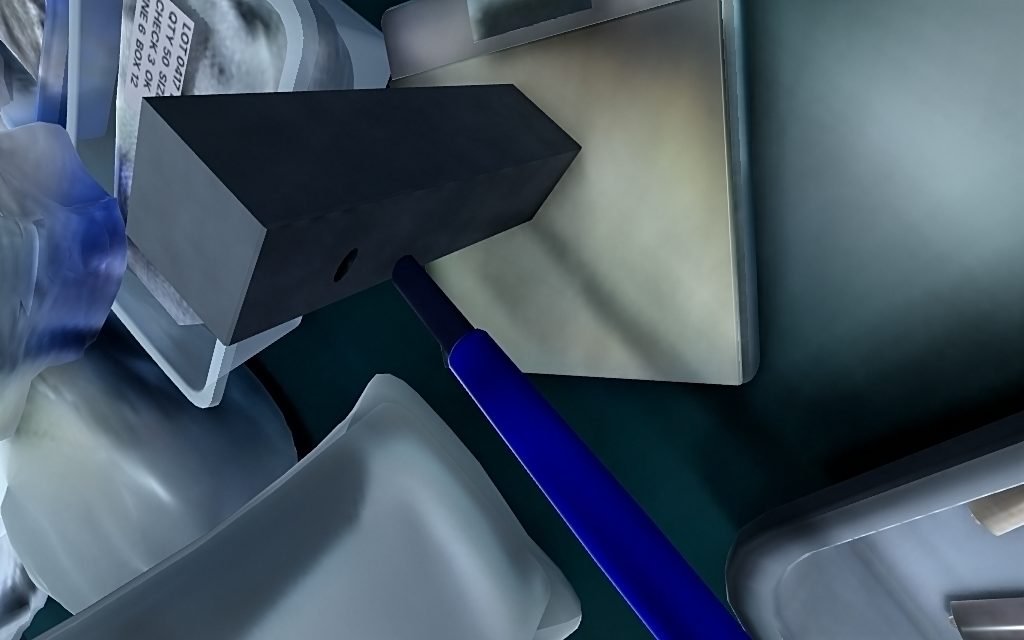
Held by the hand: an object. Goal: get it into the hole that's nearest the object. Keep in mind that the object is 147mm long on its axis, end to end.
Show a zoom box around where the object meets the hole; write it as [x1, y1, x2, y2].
[250, 110, 530, 390]
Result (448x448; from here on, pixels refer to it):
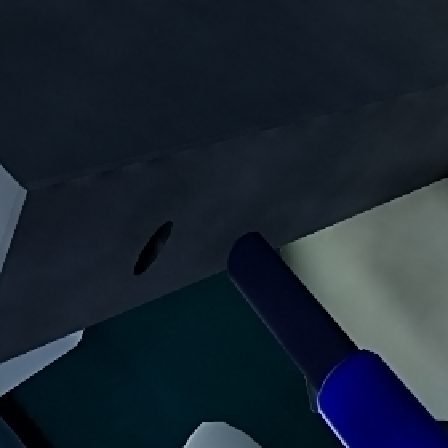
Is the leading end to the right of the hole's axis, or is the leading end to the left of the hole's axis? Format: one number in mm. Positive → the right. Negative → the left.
7
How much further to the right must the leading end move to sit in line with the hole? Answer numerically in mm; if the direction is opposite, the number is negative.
-7
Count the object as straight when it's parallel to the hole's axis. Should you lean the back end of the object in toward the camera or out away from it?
away
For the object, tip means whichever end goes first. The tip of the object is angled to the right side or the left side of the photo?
It is angled to the right side.
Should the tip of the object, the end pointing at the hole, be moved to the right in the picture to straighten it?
No
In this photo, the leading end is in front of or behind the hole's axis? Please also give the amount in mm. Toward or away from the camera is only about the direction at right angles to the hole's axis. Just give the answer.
2 mm in front
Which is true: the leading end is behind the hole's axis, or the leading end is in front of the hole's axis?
In front
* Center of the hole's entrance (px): [153, 248]
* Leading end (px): [233, 242]
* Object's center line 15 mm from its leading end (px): [313, 341]
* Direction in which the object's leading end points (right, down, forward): [-0.63, -0.73, 0.26]
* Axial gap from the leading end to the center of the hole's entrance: 7 mm
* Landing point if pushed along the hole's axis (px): [192, 200]
